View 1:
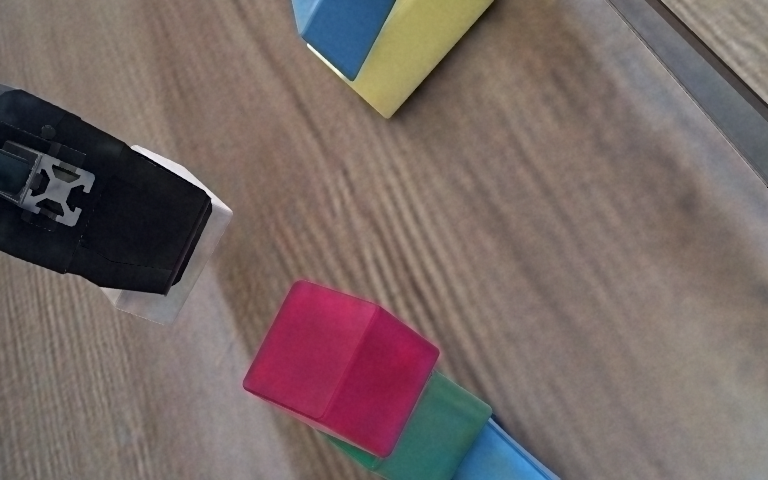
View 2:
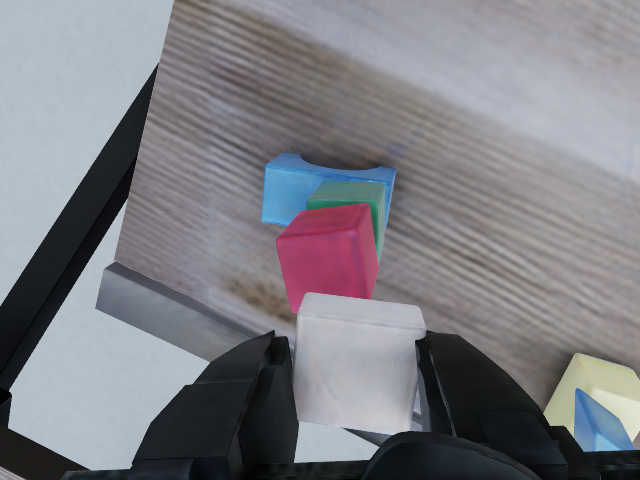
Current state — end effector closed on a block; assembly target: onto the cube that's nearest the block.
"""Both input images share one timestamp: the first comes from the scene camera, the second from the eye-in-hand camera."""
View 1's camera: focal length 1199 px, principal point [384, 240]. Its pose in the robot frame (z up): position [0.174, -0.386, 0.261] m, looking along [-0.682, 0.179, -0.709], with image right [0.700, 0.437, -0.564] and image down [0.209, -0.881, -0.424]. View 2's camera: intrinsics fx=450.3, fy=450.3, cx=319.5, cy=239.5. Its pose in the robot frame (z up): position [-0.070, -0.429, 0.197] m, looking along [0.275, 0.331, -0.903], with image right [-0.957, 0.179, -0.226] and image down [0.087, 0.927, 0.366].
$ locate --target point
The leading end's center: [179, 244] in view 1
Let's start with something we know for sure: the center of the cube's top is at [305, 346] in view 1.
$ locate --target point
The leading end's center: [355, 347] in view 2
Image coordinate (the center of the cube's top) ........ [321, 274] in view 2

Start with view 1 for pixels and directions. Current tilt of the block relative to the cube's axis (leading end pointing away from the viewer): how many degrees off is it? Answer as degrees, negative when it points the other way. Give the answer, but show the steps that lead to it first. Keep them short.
If it were straight, the block would be seen about 53° from end-on
It's seen about 61° from end-on
Its back end leans 61 - 53 = 8° away from the viewer, so its leading end points toward the viewer
=> -8
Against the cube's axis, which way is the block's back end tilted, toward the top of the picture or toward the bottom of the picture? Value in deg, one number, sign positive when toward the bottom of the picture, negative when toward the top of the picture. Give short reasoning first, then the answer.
Leading end at [179, 244]
10 mm back along its center line: [141, 230]
If it were straight, that would be at [148, 225]
The difference has a component of 6.8 px toward the bottom of the picture
At about 4.56 px/mm, that's 6.8 / 4.56 = 1.5 mm
Its back end leans asin(1.5 / 10) = 9° that way, so its leading end points toward the top of the picture
=> 9
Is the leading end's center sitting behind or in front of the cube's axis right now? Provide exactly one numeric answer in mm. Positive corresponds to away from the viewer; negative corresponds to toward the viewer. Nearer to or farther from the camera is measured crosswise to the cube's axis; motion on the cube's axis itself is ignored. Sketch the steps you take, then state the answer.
View 1: leading end at [179, 244], cube at [305, 346]
View 2: leading end at [355, 347], cube at [321, 274]
Let g be the gap along the axis, d the offset away from view 1's camera, and s the offset downward in view 1
s ≈ -4.9 mm
In view 1 it looks 36.3 mm out along the axis: 0.71 g + 0.71 d + 0.01 s = 36.3
In view 2 it looks 13.5 mm out along the axis: 0.49 g - 0.41 d - 0.77 s = 13.5
Solving: g = 34.1 mm, d = 17.1 mm
=> 17.1
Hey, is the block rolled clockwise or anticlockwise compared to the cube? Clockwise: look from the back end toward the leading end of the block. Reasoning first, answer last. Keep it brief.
Across its leading end, its midline runs from [148, 300] to [209, 188]
Matched to the cube, that would run from [155, 305] to [202, 184]
So it's rolled about 15° clockwise
=> clockwise
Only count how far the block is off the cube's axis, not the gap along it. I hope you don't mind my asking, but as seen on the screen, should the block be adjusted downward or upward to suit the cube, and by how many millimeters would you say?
Downward, 4.9 mm
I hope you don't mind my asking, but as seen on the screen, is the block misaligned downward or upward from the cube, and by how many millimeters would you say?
Upward, 4.9 mm
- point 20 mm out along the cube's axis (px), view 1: [251, 313]
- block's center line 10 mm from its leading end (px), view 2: [355, 366]
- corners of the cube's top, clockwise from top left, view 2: [272, 237], [357, 229], [370, 311], [290, 314]
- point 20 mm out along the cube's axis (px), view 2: [307, 302]
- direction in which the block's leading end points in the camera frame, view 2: [0.10, -0.22, 0.97]
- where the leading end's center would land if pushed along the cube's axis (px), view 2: [371, 289]
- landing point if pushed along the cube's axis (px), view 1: [274, 303]
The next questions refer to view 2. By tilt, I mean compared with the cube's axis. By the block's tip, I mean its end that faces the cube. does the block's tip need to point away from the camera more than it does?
no
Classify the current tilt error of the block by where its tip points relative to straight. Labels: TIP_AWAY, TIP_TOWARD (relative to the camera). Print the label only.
TIP_AWAY
